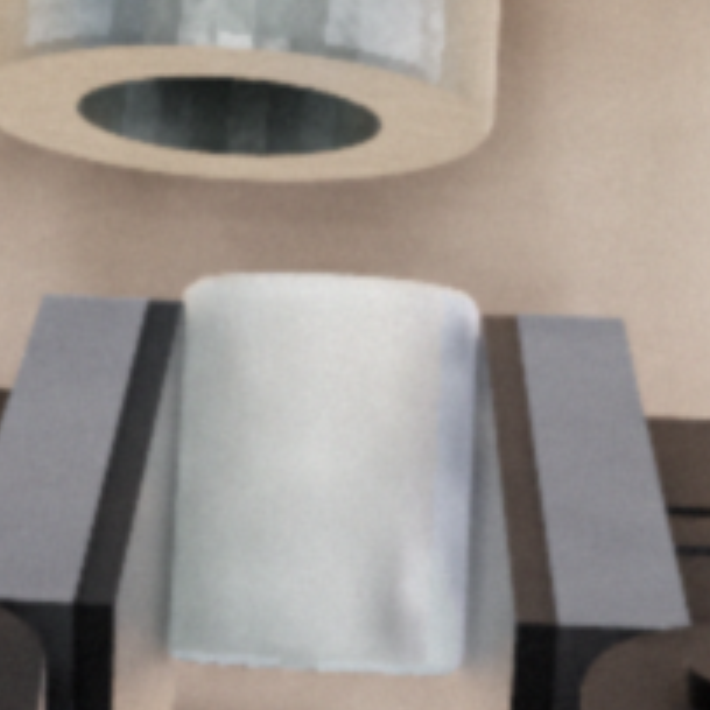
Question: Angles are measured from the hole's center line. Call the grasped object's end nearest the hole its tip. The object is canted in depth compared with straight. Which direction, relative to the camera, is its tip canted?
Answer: Toward the camera

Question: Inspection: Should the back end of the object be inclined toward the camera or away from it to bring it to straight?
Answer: The back end should be inclined 6° toward the camera.

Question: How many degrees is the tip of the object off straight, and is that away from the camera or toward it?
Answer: 6°, toward the camera

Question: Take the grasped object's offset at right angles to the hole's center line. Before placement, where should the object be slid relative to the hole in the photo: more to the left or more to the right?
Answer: It should be slid more to the left.

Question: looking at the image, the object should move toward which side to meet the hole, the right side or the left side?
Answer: the left side

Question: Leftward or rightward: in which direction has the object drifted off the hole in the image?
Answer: Rightward

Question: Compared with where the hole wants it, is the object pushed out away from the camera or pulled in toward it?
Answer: Pulled in

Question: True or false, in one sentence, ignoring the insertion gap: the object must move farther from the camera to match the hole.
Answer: True, it must move farther from the camera.

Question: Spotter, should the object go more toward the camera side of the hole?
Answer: No
